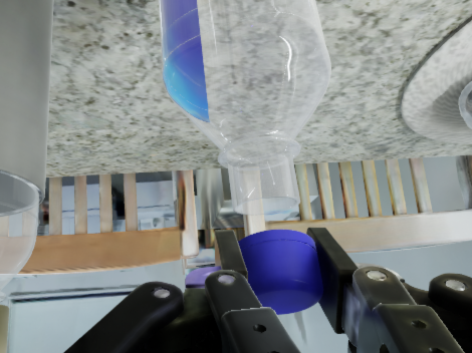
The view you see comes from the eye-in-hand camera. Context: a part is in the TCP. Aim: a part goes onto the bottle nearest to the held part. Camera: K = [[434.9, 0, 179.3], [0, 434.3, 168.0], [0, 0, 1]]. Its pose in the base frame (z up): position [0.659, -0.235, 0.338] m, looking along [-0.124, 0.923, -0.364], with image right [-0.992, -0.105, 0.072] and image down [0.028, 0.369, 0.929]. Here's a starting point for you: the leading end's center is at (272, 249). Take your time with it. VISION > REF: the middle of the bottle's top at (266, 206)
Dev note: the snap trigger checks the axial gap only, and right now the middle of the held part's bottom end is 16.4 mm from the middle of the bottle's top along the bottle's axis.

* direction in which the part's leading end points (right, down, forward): [-0.01, -0.79, 0.62]
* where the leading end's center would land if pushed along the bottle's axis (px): (266, 206)
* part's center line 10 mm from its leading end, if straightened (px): (277, 277)

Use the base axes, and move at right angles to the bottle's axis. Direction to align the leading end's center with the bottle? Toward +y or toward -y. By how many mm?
0.3 mm -y

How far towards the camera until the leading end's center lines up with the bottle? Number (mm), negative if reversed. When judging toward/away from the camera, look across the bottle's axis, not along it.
+0.3

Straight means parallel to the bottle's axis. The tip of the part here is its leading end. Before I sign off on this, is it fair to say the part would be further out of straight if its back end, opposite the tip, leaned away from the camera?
No

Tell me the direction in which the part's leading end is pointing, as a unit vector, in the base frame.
[-0.09, 0.28, -0.96]

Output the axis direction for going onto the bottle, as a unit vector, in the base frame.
[0.00, 0.00, -1.00]

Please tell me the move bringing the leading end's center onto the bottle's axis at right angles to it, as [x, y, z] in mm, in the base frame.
[0.1, -0.3, 0.0]
